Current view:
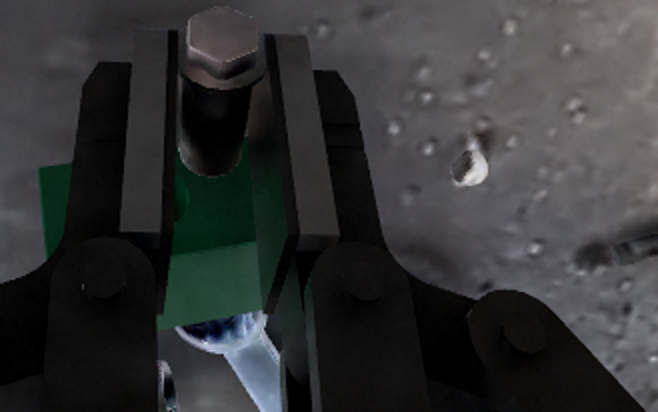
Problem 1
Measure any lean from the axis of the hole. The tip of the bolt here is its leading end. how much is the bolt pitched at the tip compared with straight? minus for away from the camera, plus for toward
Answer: +3.1°
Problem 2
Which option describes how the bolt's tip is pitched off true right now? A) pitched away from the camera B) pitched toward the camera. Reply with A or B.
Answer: B
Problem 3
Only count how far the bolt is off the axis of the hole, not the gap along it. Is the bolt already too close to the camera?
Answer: No
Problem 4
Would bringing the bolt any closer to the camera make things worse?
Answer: No
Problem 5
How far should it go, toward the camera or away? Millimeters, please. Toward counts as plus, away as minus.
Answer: +2.0 mm
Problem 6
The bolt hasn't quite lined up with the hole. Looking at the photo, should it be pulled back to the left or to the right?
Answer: It should be pulled back to the left.
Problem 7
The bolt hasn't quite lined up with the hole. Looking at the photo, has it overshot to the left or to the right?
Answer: It has overshot to the right.
